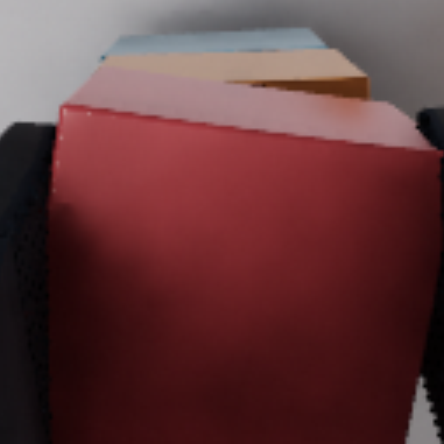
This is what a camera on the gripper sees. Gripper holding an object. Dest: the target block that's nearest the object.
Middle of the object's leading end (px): (226, 228)
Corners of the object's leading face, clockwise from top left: (100, 63), (393, 102), (346, 377), (64, 341)
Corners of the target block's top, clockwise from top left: (76, 83), (371, 75), (372, 349), (90, 357)
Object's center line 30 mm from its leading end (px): (231, 295)
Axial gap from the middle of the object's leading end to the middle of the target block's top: 3 mm
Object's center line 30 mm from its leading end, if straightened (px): (230, 300)
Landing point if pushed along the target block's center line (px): (226, 222)
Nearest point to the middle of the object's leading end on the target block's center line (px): (228, 228)
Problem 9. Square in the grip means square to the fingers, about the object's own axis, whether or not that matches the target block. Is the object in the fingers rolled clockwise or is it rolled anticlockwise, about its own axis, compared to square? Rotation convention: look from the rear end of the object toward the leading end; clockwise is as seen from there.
Clockwise
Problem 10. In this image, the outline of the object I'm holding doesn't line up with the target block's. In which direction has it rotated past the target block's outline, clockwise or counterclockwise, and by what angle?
Clockwise, 10°.
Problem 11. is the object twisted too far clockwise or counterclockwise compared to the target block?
clockwise
